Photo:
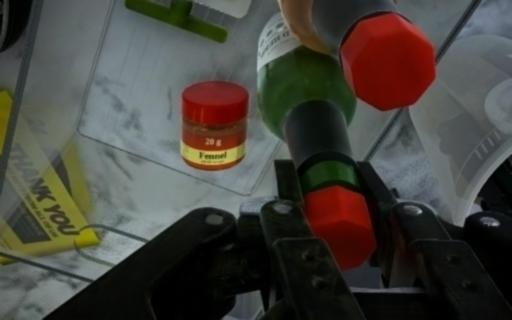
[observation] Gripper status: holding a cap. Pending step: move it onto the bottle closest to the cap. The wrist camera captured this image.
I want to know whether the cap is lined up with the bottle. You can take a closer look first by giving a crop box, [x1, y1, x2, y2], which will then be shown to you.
[280, 140, 390, 250]
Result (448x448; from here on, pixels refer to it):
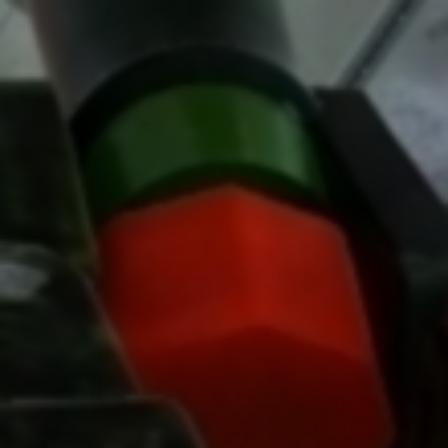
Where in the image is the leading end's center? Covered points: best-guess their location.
(207, 305)
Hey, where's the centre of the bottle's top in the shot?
(217, 264)
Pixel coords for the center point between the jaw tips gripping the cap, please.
(156, 186)
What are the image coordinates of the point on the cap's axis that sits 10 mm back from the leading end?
(227, 396)
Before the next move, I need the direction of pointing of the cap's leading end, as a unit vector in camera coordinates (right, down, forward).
[-0.02, -0.59, 0.81]
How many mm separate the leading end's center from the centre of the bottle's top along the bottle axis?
4 mm
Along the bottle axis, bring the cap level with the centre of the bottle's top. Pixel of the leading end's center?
(200, 273)
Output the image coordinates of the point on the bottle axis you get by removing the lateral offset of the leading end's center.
(225, 295)
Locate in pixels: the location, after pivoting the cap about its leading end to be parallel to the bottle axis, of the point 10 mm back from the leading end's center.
(227, 388)
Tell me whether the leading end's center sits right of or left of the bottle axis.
left
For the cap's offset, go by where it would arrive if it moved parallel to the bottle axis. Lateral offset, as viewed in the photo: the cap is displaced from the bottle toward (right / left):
Left
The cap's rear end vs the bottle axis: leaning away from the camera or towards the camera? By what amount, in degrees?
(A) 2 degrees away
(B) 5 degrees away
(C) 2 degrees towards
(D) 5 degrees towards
B
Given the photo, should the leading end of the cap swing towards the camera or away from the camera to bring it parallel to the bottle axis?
away
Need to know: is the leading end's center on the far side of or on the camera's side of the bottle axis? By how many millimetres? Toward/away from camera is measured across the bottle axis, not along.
1 mm to the far side
